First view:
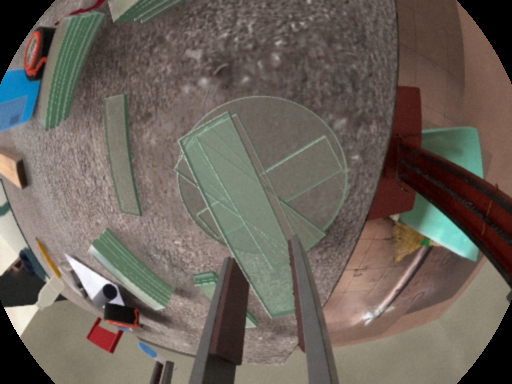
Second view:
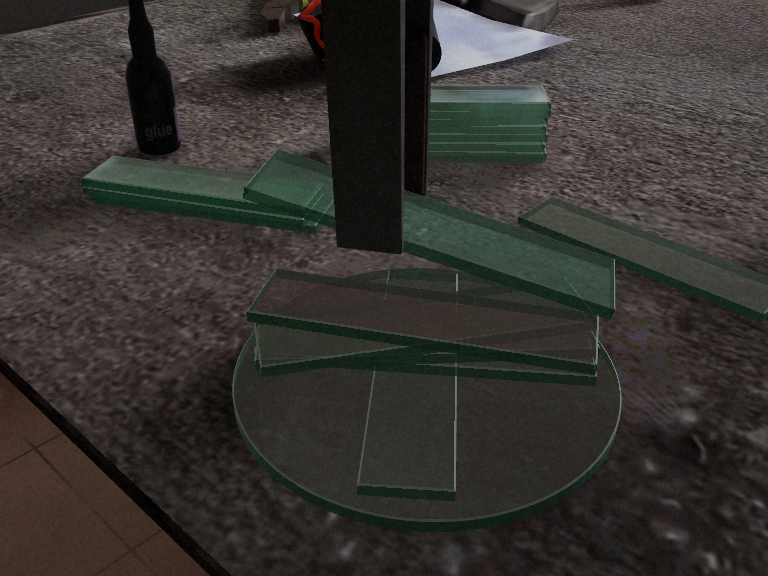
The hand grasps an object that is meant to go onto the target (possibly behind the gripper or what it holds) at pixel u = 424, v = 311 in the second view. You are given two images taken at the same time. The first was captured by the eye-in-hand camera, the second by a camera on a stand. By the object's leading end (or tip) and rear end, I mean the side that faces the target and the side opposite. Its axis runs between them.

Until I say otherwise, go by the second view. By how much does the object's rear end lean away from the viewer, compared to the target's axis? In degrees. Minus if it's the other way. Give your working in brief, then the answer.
Leading end at [432, 234]
10 mm back along its center line: [440, 209]
If it were straight, that would be at [433, 207]
The difference has a component of 0.8 px toward the viewer
At about 1.46 px/mm, that's 0.8 / 1.46 = 0.5 mm
Its rear end leans asin(0.5 / 10) = 3° that way, so its leading end points away from the viewer
=> -3

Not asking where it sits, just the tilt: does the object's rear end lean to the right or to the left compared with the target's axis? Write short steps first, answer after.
Leading end at [432, 234]
10 mm back along its center line: [440, 209]
If it were straight, that would be at [433, 207]
The difference has a component of 7.0 px to the right
At about 3.12 px/mm, that's 7.0 / 3.12 = 2.2 mm
Its rear end leans asin(2.2 / 10) = 13° that way, so its leading end points to the left
=> right

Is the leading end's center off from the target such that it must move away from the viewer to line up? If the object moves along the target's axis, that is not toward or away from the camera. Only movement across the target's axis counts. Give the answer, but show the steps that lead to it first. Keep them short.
The second view: leading end at [432, 234], target at [424, 311]
The first view: leading end at [254, 233], target at [257, 207]
Let g be the gap along the axis, d the offset away from the second view's camera, and s the offset to the right in the second view
s ≈ 1.8 mm
In the second view it looks 25.4 mm out along the axis: 0.82 g + 0.58 d = 25.4
In the first view it looks 0.0 mm across the axis (right is positive): -0.75 d - 0.66 s = 0.0
Solving: g = 32.1 mm, d = -1.6 mm
=> yes

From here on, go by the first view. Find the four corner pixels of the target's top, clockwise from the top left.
[193, 136], [235, 113], [305, 258], [272, 268]

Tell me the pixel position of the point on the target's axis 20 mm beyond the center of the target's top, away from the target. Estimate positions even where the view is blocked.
[255, 224]

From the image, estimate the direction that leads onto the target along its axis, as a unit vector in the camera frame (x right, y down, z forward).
[0.07, -0.43, 0.90]

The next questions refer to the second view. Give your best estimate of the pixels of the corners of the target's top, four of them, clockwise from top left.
[276, 268], [599, 311], [598, 363], [247, 312]

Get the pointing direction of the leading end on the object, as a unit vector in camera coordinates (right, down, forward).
[-0.22, 0.77, 0.60]

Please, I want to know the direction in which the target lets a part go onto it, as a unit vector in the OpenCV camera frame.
[0.00, 0.83, 0.55]

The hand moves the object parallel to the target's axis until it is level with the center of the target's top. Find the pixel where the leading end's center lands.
[429, 314]

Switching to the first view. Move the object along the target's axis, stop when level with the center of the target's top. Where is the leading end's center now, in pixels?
[257, 203]
